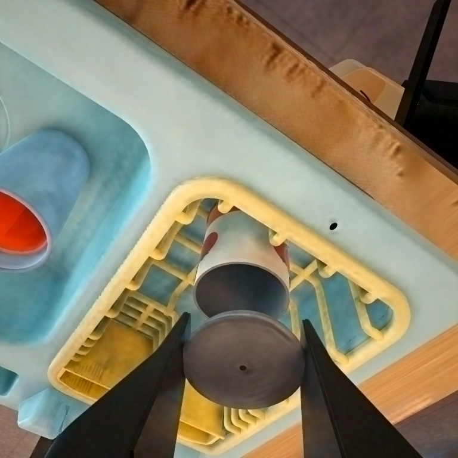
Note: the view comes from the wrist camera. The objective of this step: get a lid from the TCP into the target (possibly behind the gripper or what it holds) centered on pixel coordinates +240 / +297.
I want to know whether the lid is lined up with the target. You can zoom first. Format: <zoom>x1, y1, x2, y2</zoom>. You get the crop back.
<zoom>110, 190, 370, 450</zoom>
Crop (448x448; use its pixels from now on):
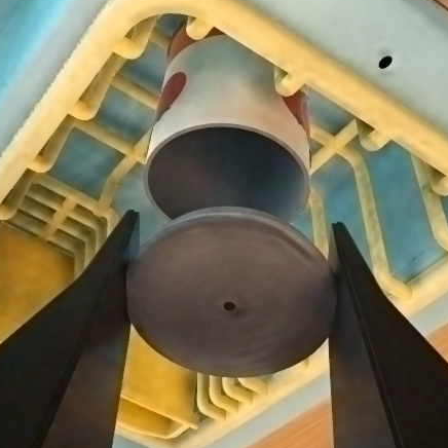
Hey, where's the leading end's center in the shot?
[231, 280]
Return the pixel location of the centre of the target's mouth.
[226, 185]
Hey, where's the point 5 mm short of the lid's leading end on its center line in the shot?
[230, 296]
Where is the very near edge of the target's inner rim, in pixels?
[230, 125]
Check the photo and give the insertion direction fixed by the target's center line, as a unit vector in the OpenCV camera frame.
[0.08, -0.59, 0.80]
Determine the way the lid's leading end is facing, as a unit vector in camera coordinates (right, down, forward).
[0.08, -0.46, 0.88]
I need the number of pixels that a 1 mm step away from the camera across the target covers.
2.7
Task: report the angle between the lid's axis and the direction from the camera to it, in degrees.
44
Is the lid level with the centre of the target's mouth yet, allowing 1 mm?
No
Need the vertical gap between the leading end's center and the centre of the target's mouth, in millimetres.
35.4
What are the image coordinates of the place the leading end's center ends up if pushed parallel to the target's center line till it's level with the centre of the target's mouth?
[238, 167]
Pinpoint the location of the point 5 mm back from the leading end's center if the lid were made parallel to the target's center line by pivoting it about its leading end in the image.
[230, 299]
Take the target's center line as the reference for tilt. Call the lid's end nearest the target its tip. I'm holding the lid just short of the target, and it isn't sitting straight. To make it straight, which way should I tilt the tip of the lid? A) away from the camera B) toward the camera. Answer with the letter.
B
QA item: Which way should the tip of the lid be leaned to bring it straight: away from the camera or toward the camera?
The tip should be leaned 9° toward the camera.
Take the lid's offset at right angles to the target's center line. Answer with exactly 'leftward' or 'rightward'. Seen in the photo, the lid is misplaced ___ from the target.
rightward
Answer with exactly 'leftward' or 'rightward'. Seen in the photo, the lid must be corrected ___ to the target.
leftward
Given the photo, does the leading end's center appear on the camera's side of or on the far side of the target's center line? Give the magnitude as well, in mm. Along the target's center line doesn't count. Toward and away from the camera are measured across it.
6.8 mm to the camera's side
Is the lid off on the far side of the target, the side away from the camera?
No
